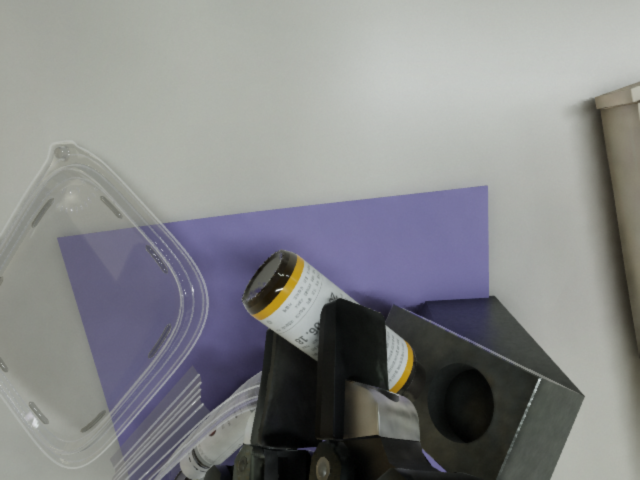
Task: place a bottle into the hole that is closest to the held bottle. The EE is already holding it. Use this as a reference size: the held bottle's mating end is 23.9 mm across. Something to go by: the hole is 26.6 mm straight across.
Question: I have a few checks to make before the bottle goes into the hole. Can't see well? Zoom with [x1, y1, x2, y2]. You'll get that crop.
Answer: [200, 110, 570, 480]
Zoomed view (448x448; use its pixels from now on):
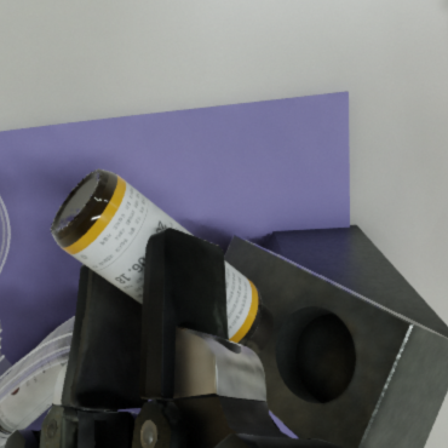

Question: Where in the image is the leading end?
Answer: (249, 330)

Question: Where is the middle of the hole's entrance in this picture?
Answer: (312, 352)

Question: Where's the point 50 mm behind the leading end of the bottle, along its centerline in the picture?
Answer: (131, 242)

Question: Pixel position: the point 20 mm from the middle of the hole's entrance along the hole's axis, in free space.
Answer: (269, 339)

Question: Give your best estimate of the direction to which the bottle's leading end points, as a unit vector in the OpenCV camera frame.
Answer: [0.73, 0.61, 0.32]

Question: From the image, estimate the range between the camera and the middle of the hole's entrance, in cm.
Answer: 15.3 cm

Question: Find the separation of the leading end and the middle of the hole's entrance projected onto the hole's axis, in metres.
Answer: 0.0112 m

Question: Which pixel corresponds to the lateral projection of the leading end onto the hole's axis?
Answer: (289, 345)

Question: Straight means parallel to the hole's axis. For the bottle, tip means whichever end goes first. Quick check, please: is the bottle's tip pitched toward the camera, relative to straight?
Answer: Yes

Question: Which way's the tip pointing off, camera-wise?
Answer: Toward the camera.

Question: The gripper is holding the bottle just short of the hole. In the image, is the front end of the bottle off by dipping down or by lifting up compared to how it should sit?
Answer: down

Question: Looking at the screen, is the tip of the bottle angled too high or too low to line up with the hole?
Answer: Too low

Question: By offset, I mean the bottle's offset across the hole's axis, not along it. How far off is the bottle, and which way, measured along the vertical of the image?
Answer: 1.0 mm toward the top

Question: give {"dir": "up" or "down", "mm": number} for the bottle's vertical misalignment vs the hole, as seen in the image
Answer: {"dir": "up", "mm": 1.0}

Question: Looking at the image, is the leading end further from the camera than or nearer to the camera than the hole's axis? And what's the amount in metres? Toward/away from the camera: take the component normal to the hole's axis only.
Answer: further, 0.0150 m

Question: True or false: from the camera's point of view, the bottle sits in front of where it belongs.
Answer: False

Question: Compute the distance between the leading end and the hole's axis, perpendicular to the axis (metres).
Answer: 0.0151 m
